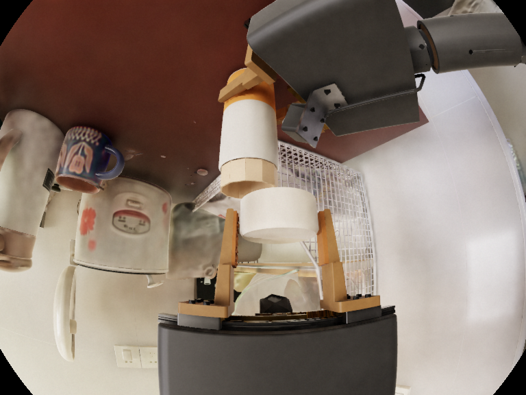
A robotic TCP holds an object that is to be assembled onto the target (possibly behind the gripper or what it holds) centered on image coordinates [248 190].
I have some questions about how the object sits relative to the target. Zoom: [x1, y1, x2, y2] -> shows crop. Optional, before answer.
[170, 50, 400, 280]
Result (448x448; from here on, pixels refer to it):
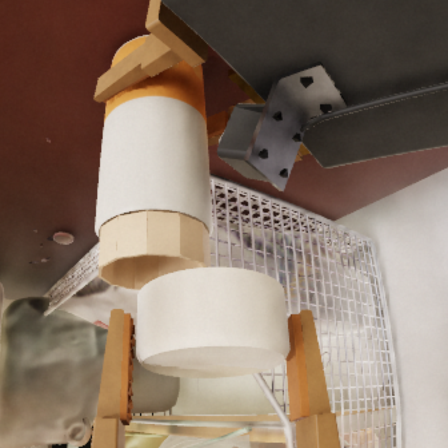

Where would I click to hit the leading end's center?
(211,299)

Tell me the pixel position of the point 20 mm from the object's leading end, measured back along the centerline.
(213,355)

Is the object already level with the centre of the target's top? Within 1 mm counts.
no

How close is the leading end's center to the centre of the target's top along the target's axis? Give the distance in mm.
18 mm

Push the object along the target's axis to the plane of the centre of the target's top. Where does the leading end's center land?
(209,252)

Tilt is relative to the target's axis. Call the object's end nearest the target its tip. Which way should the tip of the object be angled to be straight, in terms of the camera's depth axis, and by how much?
Toward the camera, 6°

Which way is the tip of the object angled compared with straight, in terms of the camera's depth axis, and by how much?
Away from the camera, 6°

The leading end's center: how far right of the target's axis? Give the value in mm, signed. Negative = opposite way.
+22

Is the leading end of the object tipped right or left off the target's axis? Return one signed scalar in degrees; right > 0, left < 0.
+1

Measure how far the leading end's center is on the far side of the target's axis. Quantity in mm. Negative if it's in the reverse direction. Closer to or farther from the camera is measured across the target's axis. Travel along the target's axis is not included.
-24

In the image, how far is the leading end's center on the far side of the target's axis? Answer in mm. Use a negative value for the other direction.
-24
